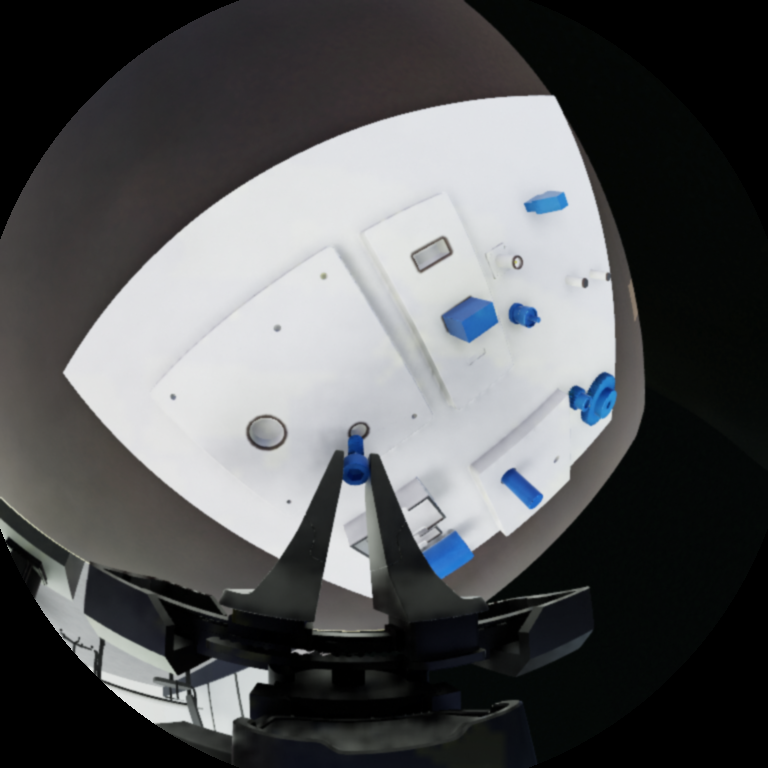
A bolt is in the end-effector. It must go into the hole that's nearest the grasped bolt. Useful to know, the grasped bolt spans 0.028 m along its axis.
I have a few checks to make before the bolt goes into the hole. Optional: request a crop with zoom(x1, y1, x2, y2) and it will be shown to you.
zoom(310, 390, 410, 490)
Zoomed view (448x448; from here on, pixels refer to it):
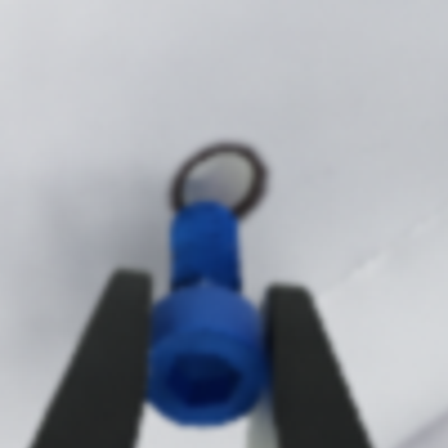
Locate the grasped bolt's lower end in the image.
(204, 227)
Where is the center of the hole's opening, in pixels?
(219, 188)
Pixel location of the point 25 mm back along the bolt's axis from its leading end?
(204, 361)
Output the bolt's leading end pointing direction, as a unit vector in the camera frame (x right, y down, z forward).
[-0.09, -0.35, 0.93]
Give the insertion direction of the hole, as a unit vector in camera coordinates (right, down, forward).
[-0.34, -0.38, 0.86]
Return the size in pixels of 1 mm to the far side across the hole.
6.7
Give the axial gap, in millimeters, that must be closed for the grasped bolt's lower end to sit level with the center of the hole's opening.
7.7 mm
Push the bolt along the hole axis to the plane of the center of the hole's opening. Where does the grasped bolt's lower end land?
(187, 192)
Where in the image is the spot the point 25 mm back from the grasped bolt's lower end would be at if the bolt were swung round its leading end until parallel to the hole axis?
(270, 364)
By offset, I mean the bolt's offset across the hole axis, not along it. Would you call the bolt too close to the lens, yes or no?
Yes
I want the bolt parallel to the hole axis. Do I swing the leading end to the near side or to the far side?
near side
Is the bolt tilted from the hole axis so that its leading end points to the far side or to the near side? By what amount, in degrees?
far side, 8°
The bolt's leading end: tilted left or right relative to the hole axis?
right
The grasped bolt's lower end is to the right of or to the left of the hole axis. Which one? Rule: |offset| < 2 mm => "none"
left
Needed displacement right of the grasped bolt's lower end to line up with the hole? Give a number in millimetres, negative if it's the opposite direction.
+3.6
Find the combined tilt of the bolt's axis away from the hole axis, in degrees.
15°
